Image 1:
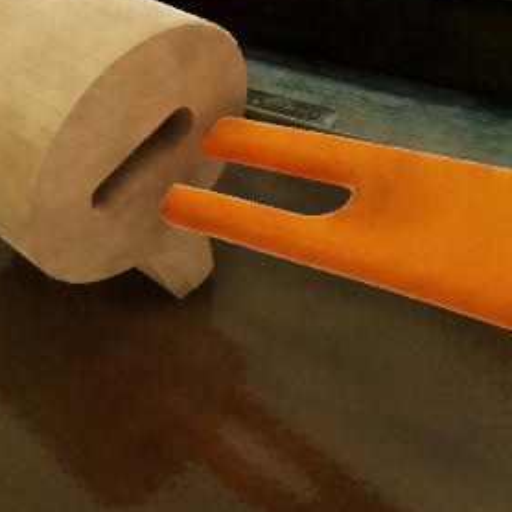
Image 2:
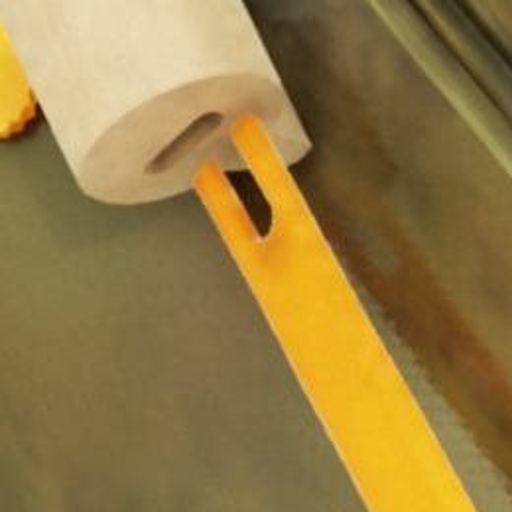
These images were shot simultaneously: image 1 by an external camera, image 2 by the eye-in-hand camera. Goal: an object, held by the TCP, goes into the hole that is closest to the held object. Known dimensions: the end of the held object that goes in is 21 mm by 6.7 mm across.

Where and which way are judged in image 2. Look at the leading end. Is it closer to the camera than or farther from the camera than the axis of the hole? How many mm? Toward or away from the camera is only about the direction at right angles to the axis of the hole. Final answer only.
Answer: 2 mm farther
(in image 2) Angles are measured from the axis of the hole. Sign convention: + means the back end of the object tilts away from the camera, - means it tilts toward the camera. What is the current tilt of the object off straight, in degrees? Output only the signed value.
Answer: -15
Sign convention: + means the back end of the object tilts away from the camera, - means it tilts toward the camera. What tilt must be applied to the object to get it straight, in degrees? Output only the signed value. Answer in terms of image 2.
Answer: +15
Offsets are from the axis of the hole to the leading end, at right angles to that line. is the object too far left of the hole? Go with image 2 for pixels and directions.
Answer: no
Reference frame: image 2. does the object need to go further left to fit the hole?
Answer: yes
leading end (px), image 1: x=191, y=168
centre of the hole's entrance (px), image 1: x=143, y=162
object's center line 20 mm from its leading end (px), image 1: x=316, y=198
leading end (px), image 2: x=223, y=147
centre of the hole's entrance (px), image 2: x=183, y=144
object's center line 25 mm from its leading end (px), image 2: x=273, y=237
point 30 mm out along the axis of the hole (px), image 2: x=244, y=271
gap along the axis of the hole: 4 mm
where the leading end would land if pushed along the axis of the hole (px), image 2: x=216, y=132
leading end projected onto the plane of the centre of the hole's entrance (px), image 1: x=173, y=158
